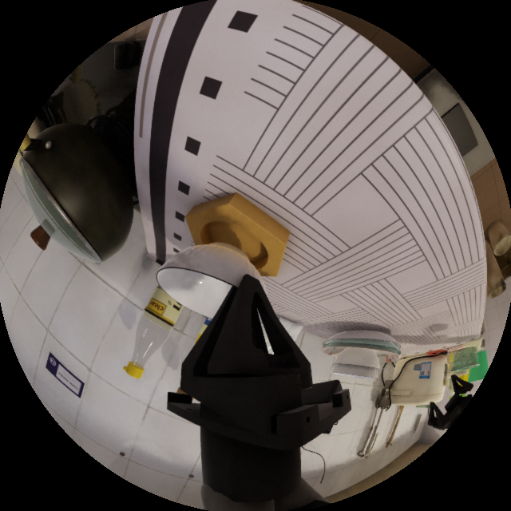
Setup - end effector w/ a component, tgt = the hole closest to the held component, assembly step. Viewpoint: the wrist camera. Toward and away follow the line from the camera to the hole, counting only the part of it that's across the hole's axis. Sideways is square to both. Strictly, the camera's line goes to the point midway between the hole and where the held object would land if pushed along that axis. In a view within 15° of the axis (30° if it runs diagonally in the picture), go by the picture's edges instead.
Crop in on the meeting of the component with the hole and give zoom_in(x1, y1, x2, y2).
zoom_in(160, 210, 300, 350)
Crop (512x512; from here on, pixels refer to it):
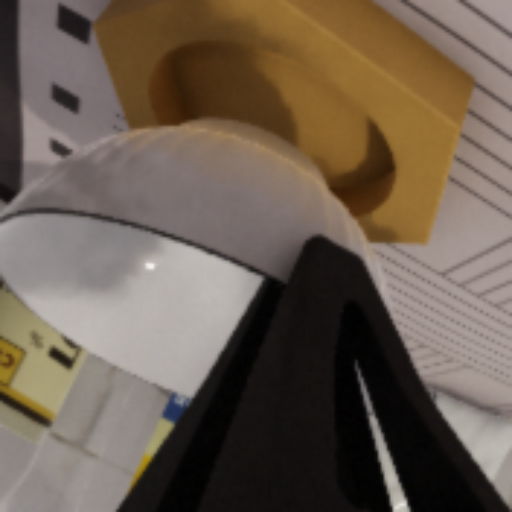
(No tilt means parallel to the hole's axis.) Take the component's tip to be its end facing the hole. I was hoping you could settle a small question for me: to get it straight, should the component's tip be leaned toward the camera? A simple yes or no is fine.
Yes
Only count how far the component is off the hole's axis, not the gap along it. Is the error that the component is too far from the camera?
Yes
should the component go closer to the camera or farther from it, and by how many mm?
closer to the camera, 5.3 mm
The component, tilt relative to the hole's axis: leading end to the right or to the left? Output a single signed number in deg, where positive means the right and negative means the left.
-4.3
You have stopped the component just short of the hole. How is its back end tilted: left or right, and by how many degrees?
Right, 4.3°
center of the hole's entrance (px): [266, 142]
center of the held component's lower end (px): [243, 179]
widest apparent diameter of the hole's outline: 268 px
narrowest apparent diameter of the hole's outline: 145 px
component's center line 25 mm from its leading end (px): [216, 247]
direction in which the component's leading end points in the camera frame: [0.22, -0.76, 0.60]
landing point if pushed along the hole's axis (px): [259, 148]
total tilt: 7.0 deg
